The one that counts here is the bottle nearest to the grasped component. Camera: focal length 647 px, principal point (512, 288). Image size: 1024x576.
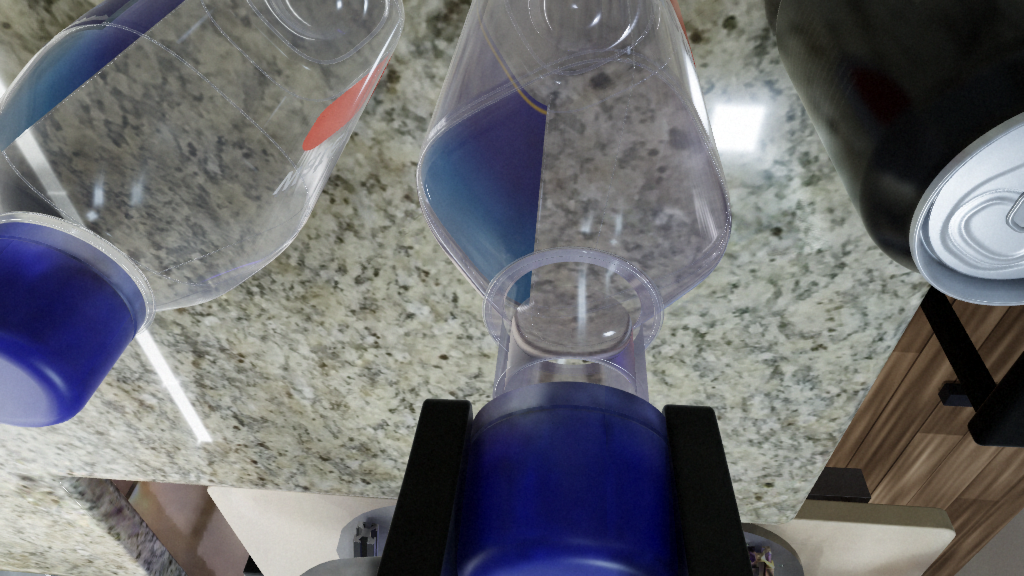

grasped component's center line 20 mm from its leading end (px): (568, 570)
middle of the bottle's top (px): (569, 402)

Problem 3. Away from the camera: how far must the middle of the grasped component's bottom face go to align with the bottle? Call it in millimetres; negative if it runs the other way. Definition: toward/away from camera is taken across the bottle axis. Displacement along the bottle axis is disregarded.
+0.4
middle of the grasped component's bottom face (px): (570, 437)
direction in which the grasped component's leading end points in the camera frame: [0.08, -0.73, 0.68]

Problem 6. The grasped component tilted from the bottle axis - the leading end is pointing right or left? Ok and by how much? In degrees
0°

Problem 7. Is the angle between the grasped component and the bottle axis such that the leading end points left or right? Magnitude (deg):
0°
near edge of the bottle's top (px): (570, 350)
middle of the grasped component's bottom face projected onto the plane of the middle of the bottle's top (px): (571, 400)

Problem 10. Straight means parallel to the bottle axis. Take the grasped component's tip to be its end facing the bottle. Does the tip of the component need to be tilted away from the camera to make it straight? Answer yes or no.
yes

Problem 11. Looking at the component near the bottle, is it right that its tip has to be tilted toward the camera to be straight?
No
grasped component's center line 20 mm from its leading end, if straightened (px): (567, 567)
